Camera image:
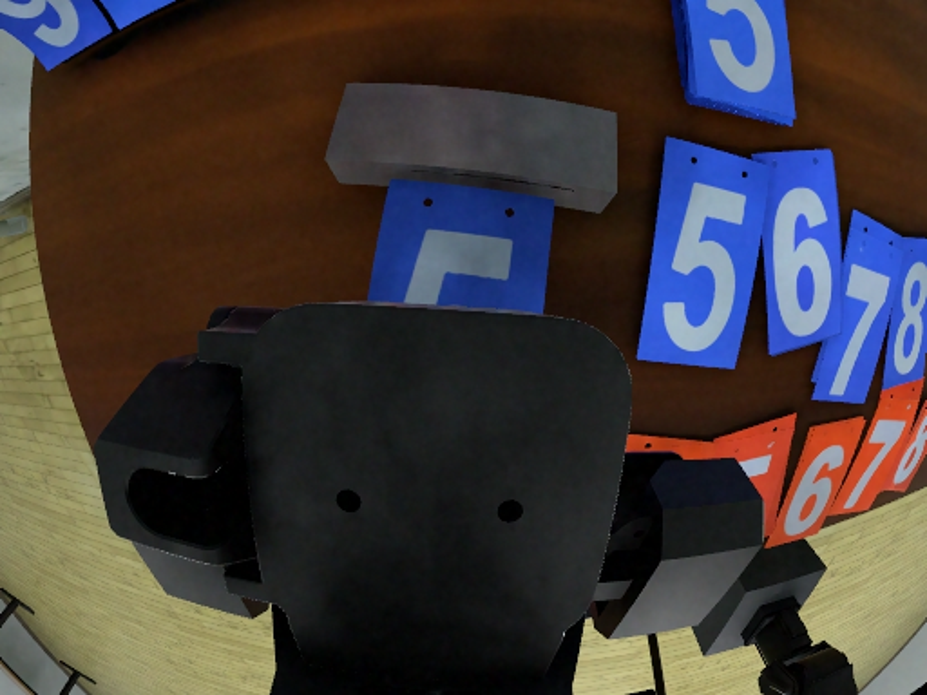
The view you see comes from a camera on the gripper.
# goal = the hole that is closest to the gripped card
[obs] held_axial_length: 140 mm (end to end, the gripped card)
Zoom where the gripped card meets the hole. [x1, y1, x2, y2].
[350, 80, 660, 390]
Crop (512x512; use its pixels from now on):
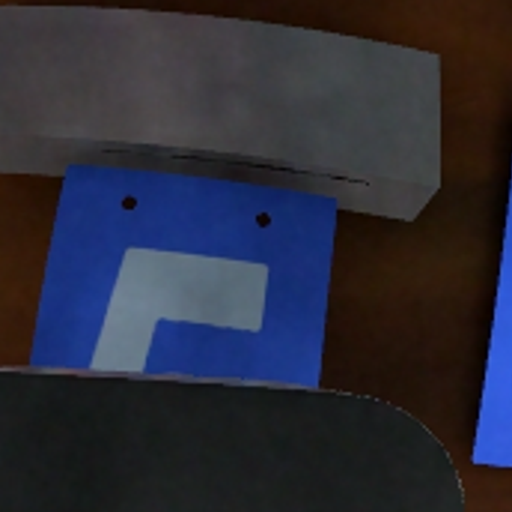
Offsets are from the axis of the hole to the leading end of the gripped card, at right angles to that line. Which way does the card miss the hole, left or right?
left
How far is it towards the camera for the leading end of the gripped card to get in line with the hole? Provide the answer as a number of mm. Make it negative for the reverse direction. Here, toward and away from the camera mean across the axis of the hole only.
2.5
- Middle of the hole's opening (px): [232, 162]
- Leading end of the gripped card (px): [201, 174]
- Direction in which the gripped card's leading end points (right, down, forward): [0.11, -0.99, 0.09]
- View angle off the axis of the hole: 63 degrees
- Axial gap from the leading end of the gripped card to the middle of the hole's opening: 4.0 mm
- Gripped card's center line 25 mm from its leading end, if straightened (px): [190, 255]
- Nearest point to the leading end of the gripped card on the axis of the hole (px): [230, 174]
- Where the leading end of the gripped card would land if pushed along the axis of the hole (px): [202, 162]
